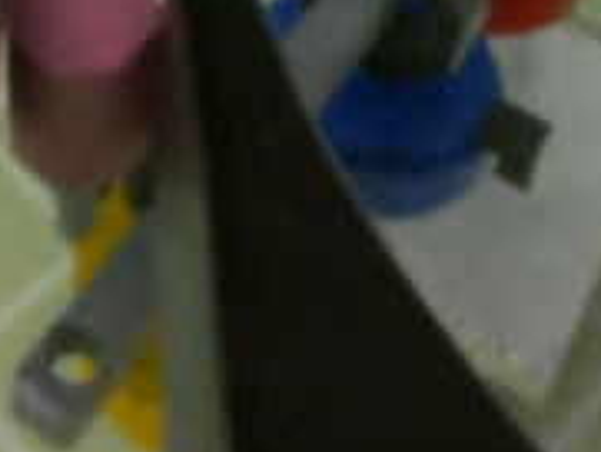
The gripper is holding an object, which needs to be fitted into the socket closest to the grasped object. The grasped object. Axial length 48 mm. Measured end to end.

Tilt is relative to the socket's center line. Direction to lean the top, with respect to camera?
Away from the camera.

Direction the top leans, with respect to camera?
Toward the camera.

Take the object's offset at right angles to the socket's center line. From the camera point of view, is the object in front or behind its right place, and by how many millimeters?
Behind, 8.9 mm

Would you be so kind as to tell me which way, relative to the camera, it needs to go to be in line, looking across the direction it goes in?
Toward the camera

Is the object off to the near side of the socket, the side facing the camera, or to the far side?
far
